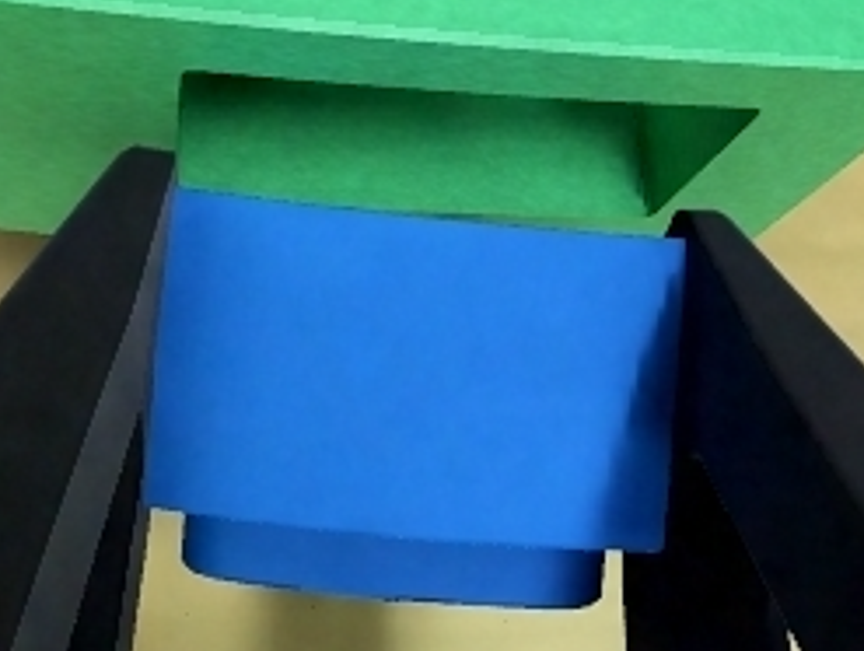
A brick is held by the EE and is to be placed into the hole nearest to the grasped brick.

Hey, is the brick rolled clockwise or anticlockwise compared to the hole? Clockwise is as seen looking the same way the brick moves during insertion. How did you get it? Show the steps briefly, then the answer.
Across its leading end, its midline runs from [181, 193] to [661, 243]
Matched to the hole, that would run from [177, 190] to [650, 244]
So it's rolled about 9° anticlockwise
=> Anticlockwise

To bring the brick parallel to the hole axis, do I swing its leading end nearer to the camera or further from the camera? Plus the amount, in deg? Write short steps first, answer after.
If it were straight, the brick would be seen about 71° from end-on
It's seen about 87° from end-on
Its rear end leans 87 - 71 = 16° further from the camera, so its leading end points nearer to the camera
=> Further, 16 degrees

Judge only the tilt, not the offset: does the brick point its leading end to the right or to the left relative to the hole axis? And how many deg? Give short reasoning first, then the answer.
Leading end at [422, 222]
20 mm back along its center line: [395, 525]
If it were straight, that would be at [436, 531]
The difference has a component of 43.2 px to the left
At about 16.3 px/mm, that's 43.2 / 16.3 = 2.7 mm
Its rear end leans asin(2.7 / 20) = 8° that way, so its leading end points to the right
=> Right, 8 degrees

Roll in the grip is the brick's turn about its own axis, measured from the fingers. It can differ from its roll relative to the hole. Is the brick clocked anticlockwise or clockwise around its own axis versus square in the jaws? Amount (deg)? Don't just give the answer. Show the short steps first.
Across its leading end, its midline runs from [181, 193] to [661, 243]
Square in the fingers, that would run from [178, 191] to [655, 243]
So it's rolled about 5° anticlockwise
=> Anticlockwise, 5 degrees

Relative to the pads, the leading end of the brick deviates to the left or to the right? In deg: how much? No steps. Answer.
0 degrees

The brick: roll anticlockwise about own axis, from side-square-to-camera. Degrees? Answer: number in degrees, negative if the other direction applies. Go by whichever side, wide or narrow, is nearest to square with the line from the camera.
-2
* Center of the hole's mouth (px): [451, 159]
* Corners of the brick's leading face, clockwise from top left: [159, 183], [690, 238], [637, 246], [198, 201]
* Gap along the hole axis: 4.5 mm
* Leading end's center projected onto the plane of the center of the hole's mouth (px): [420, 158]
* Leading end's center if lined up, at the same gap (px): [454, 222]
